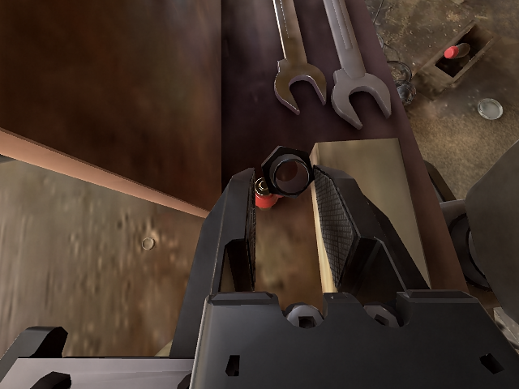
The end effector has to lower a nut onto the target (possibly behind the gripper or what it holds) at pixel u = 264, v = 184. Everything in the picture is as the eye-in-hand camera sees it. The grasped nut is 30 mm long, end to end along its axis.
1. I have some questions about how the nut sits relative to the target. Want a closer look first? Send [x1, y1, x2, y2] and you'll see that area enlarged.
[230, 120, 330, 220]
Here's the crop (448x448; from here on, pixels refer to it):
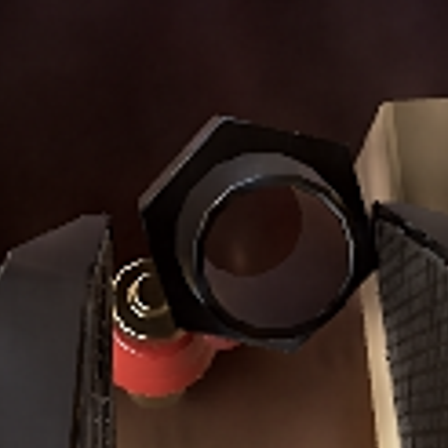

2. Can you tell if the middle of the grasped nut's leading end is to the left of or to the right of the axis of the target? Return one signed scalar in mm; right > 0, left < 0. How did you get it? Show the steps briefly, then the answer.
Bottom at (246, 221), target at (151, 290)
Gap along the axis ≈ 9.9 mm
Pushed straight on, it lands at (240, 249)
Its miss has a component of 84.3 px right
Scale that way ≈ 8.1 px/mm
Offset = 84.3 / 8.1 = 10.4 mm
=> +10.4

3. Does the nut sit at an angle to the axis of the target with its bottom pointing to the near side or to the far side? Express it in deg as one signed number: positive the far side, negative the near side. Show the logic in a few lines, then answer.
Bottom at (246, 221)
30 mm back along its center line: (276, 259)
If it were straight, that would be at (272, 99)
The difference has a component of 144.4 px to the near side
At about 10.79 px/mm, that's 144.4 / 10.79 = 13.4 mm
Its top leans asin(13.4 / 30) = 27° that way, so its bottom points to the far side
=> +27

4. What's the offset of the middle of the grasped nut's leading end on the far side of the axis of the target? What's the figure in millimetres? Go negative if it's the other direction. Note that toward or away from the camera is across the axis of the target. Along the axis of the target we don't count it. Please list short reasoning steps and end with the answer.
Bottom at (246, 221), target at (151, 290)
Gap along the axis ≈ 9.9 mm
Pushed straight on, it lands at (240, 249)
Its miss has a component of 49.2 px to the far side
Scale that way ≈ 7.72 px/mm
Offset = 49.2 / 7.72 = 6.4 mm
=> +6.4

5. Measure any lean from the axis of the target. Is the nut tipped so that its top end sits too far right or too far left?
right

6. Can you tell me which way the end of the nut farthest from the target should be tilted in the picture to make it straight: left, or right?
Left

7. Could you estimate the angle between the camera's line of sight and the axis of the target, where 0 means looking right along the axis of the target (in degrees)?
17 deg

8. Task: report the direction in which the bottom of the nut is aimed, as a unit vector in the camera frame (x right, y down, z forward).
[0.02, -0.22, 0.98]
